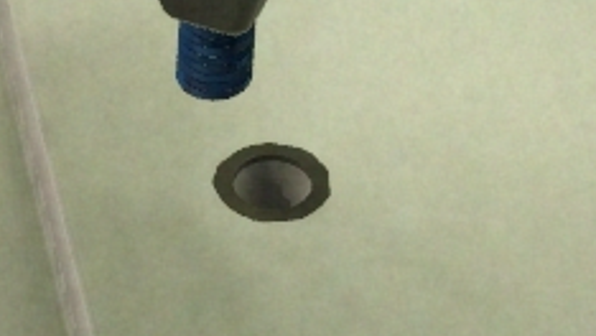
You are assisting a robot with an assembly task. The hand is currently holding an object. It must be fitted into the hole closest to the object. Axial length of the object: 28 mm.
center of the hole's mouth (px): (272, 182)
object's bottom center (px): (213, 77)
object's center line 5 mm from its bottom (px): (216, 43)
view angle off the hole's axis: 46°
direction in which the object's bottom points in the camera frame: [-0.05, 0.72, 0.69]
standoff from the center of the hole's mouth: 17.7 mm
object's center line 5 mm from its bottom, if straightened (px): (214, 43)
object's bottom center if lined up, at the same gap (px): (276, 65)
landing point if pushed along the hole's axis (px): (211, 194)
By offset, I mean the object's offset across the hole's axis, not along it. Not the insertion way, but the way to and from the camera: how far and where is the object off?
2.2 mm too close to the camera
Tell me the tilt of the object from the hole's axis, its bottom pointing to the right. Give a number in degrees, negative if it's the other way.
-2
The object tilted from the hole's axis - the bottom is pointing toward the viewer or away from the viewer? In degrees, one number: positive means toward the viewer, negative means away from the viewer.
0
